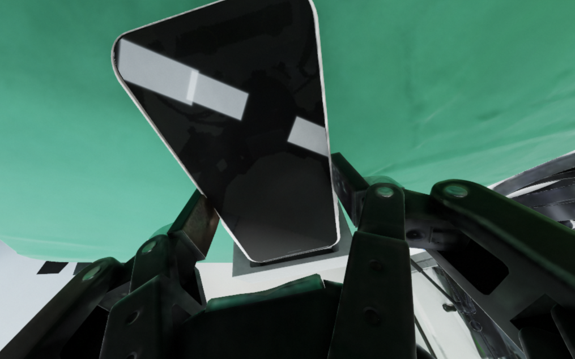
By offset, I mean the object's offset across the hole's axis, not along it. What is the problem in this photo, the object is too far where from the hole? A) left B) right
B

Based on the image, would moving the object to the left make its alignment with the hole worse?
No

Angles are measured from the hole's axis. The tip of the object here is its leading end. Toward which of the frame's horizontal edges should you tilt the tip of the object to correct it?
Toward the top edge

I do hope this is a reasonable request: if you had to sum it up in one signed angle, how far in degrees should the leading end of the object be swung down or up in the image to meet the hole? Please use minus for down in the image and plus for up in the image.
+16°

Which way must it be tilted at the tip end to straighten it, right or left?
left

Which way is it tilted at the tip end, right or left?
right

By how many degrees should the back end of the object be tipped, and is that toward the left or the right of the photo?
6°, toward the right.
